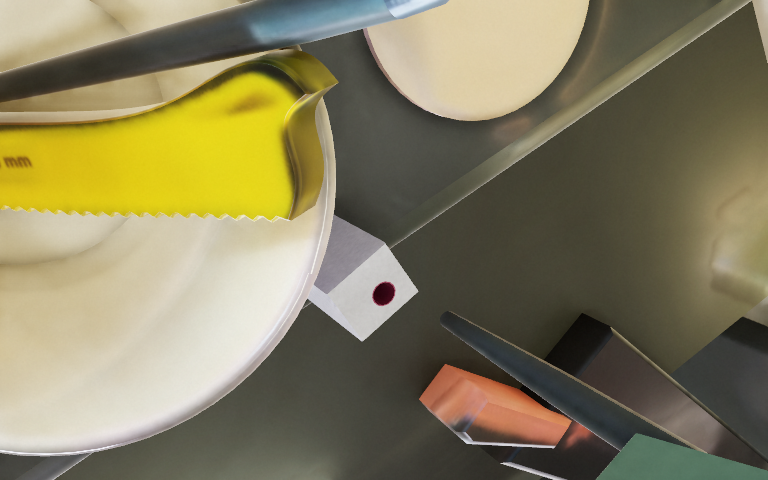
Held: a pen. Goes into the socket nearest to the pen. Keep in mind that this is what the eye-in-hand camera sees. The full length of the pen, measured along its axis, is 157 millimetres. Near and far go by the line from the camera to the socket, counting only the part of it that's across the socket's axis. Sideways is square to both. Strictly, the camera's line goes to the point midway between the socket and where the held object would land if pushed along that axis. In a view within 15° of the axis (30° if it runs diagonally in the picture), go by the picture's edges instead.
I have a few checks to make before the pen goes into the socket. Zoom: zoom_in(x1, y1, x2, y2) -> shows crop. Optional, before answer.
zoom_in(320, 200, 500, 380)
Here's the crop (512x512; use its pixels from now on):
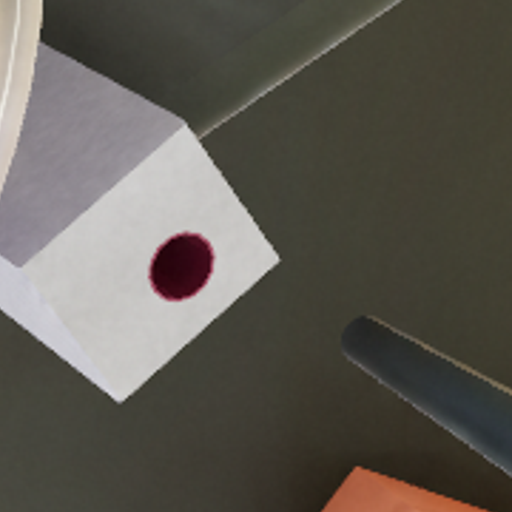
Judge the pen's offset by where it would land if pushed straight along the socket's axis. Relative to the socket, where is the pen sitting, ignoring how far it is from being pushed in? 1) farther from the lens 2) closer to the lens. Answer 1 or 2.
1
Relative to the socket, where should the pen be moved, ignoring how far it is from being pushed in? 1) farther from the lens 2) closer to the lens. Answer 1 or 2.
2
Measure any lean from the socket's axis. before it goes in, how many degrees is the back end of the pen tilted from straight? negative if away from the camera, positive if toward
+4°
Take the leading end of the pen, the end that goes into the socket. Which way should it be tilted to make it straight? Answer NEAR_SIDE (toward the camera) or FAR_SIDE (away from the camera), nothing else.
NEAR_SIDE
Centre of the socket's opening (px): (181, 266)
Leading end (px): (356, 335)
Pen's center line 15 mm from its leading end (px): (446, 391)
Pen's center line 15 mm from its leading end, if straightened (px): (455, 396)
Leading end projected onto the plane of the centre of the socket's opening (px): (223, 252)
